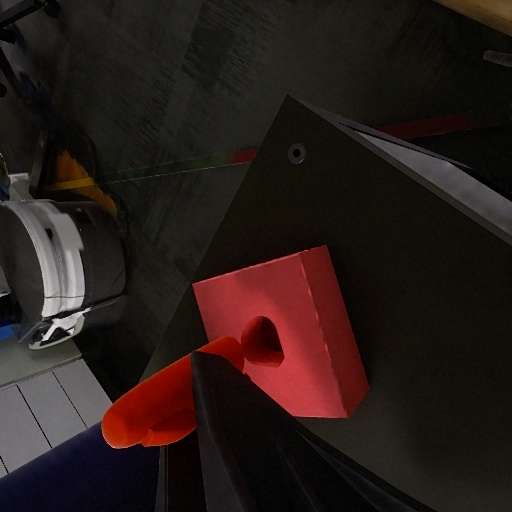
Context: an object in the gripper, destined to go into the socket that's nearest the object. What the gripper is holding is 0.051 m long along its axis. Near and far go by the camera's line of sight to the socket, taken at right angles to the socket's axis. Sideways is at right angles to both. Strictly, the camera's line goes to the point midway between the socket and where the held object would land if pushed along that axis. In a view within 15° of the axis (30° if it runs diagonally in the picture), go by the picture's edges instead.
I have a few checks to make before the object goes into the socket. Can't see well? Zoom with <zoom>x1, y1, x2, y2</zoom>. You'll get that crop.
<zoom>50, 232, 330, 512</zoom>
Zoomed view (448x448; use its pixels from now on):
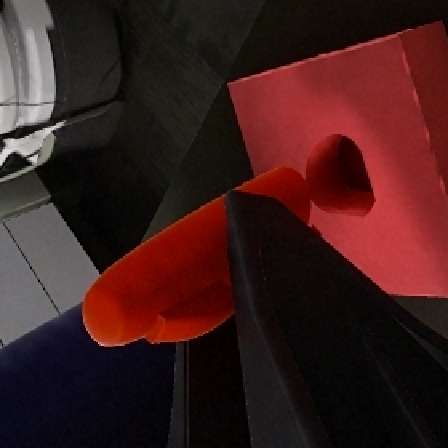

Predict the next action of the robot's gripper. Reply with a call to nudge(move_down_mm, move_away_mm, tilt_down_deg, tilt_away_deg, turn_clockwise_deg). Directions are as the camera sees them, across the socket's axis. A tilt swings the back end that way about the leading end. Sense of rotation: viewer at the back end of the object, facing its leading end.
nudge(-0.1, 0.0, 0, 4, 0)

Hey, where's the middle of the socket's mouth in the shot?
(336, 177)

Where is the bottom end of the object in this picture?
(284, 210)

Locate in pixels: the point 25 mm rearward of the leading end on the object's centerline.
(210, 255)

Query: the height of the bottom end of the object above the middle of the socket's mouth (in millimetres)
22.5

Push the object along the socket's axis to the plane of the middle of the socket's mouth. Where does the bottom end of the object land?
(337, 177)

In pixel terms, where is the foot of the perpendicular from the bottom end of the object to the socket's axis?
(283, 210)

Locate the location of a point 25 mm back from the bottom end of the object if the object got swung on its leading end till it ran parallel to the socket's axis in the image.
(206, 259)

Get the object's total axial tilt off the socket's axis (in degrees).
4
